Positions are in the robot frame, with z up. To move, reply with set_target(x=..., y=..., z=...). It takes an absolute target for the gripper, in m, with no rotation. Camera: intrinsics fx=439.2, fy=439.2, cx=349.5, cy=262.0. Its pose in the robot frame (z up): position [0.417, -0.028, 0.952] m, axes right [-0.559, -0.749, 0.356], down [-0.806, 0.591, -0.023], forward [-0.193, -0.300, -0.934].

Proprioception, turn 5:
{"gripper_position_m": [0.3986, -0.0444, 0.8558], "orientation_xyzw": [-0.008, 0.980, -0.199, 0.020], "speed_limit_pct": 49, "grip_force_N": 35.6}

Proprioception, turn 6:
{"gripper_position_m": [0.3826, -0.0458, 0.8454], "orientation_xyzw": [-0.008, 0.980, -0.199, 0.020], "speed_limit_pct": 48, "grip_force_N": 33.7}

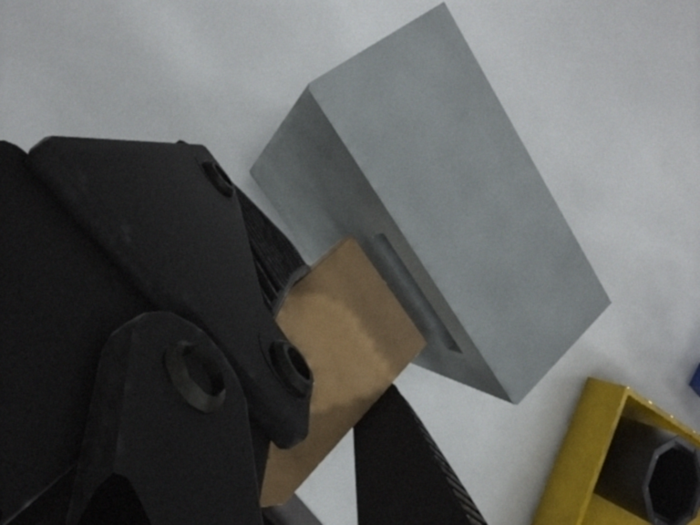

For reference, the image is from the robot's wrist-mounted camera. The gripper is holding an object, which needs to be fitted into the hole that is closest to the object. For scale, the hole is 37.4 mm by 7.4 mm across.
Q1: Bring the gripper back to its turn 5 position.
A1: set_target(x=0.3986, y=-0.0444, z=0.8558)
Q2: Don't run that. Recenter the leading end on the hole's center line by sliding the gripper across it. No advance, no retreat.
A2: set_target(x=0.3790, y=-0.0458, z=0.8531)
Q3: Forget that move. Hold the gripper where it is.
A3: set_target(x=0.3826, y=-0.0458, z=0.8454)
